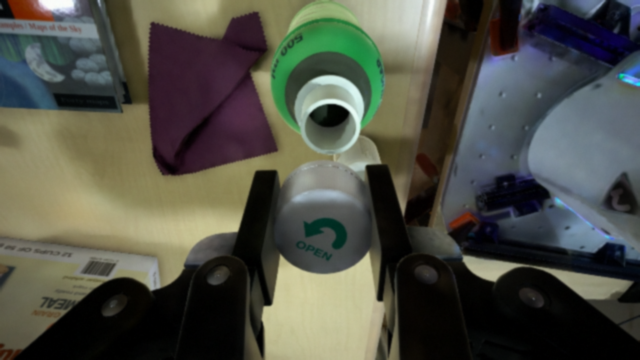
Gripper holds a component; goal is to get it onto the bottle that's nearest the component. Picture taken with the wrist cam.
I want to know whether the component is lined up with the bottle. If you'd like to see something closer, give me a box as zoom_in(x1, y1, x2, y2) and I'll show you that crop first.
zoom_in(220, 70, 460, 310)
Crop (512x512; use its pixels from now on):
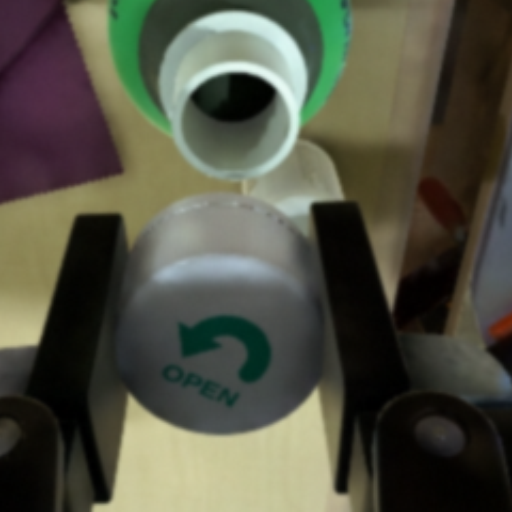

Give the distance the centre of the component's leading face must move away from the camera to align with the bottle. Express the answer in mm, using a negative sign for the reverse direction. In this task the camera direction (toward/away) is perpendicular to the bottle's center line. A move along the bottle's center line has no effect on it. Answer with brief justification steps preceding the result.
Leading end at x=220, y=279, bottle at x=235, y=124
Gap along the axis ≈ 34.3 mm
Pushed straight on, it lands at x=219, y=178
Its miss has a component of 52.9 px farther from the camera
Scale that way ≈ 4.51 px/mm
Offset = 52.9 / 4.51 = 11.7 mm
So: -11.7

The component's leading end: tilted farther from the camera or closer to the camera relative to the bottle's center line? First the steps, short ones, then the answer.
If it were straight, the component would be seen about 37° from end-on
It's seen about 29° from end-on
Its back end leans 37 - 29 = 8° closer to the camera, so its leading end points farther from the camera
So: Farther
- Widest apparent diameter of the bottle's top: 130 px
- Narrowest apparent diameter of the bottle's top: 119 px
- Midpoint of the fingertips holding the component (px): x=219, y=255
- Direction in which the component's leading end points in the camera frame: [0.01, -0.42, 0.91]
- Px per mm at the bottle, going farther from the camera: 4.7
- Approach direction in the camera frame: [0.00, -0.55, 0.84]
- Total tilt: 8°
